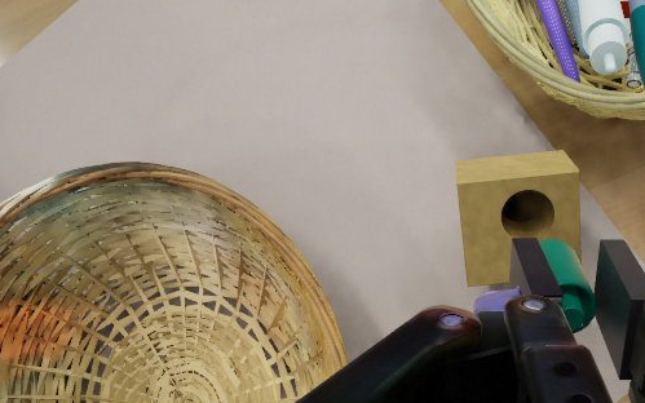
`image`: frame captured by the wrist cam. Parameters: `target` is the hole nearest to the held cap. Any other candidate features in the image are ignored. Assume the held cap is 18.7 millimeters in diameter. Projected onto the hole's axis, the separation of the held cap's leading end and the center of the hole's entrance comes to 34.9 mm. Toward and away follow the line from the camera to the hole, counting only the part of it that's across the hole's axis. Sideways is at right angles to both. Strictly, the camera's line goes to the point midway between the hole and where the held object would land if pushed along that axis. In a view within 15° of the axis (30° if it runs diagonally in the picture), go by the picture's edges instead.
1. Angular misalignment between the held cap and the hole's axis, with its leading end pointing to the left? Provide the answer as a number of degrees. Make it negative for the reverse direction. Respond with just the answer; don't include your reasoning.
1
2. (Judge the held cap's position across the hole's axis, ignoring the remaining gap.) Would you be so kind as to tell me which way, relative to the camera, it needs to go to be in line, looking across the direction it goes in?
Toward the camera
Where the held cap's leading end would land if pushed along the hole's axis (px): [534, 230]
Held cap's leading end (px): [549, 267]
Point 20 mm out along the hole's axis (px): [535, 234]
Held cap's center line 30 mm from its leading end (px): [566, 309]
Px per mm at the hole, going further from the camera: 2.6
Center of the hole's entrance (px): [527, 215]
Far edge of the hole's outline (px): [536, 239]
